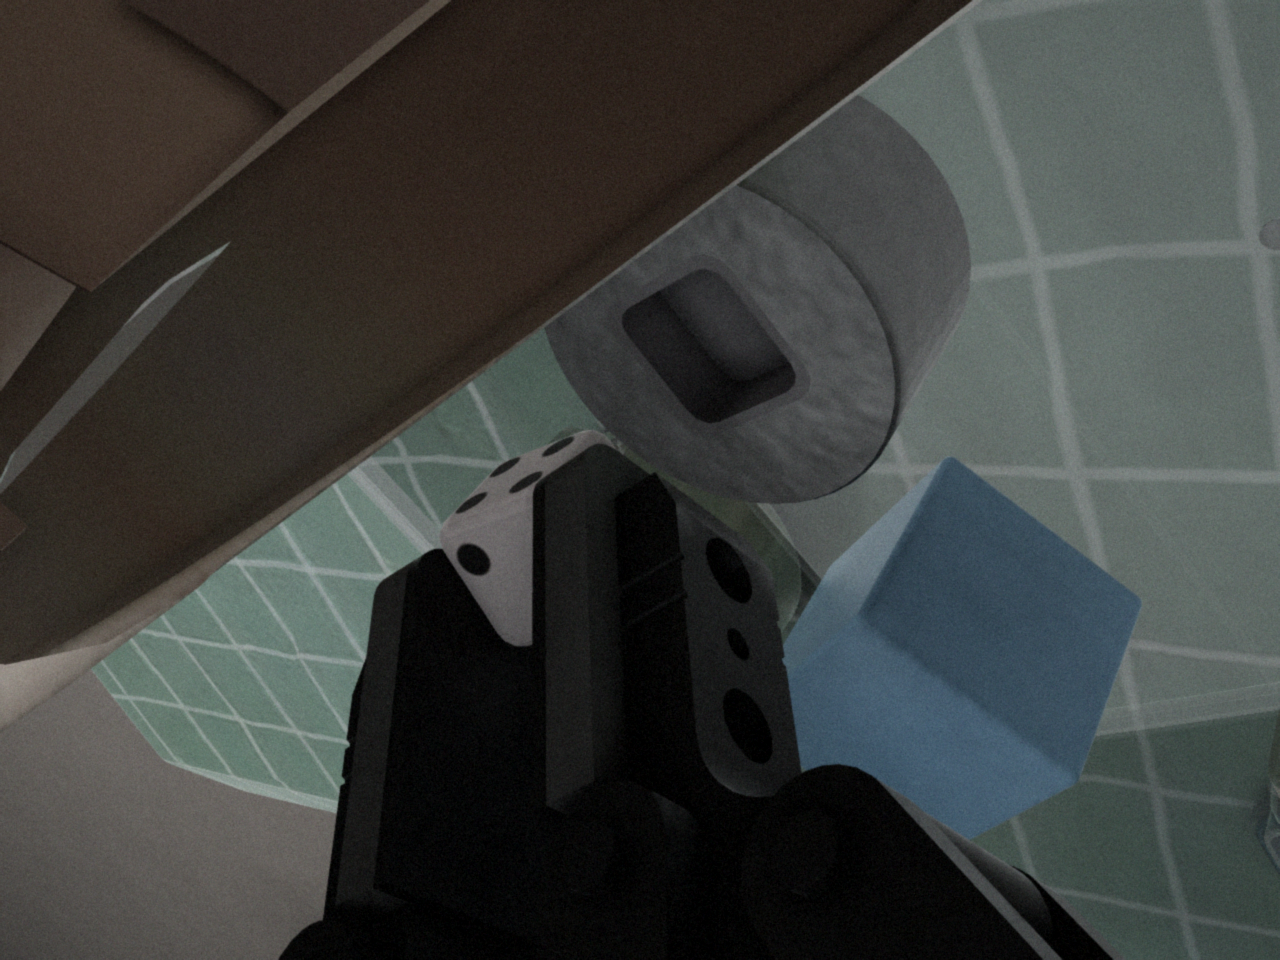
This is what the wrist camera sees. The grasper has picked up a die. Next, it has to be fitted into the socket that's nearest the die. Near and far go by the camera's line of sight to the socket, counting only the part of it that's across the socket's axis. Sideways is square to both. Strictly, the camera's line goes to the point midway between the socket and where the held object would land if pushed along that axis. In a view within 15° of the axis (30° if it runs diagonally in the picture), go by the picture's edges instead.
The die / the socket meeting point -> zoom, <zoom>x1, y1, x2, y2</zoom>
<zoom>400, 180, 1000, 780</zoom>
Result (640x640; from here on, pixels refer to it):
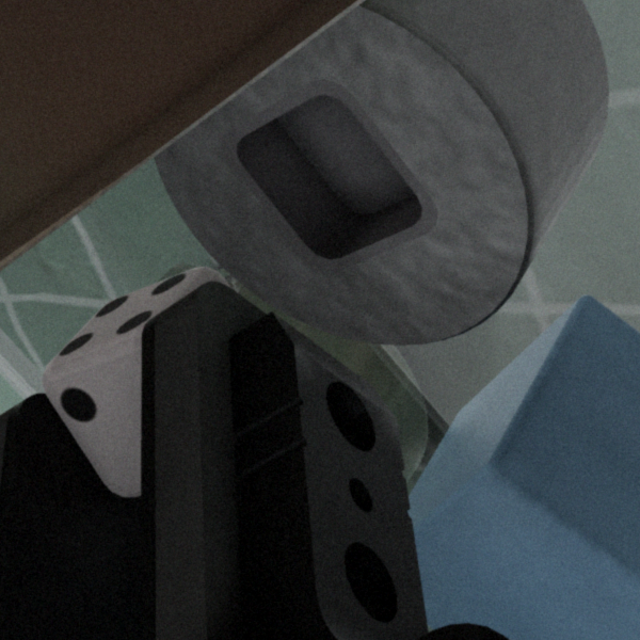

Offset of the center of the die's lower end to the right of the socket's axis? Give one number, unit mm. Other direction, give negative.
0

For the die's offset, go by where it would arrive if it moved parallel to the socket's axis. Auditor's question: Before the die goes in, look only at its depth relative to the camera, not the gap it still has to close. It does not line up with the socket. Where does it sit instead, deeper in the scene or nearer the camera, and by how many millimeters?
Nearer the camera, 2 mm

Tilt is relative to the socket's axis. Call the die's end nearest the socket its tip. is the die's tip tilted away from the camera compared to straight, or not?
yes

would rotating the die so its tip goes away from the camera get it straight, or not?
no

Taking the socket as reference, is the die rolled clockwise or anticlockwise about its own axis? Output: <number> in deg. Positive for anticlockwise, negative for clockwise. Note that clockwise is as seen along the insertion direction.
-7.2

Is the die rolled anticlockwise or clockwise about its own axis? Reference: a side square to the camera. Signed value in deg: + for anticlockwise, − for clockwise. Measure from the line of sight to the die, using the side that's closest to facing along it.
-25.0
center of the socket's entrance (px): (327, 180)
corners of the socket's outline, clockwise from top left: (226, 146), (332, 85), (432, 217), (322, 265)
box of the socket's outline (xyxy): [226, 85, 432, 265]
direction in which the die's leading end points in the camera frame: [0.38, -0.49, 0.79]
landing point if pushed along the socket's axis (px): (334, 171)
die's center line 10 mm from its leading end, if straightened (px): (146, 405)
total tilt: 13.0°
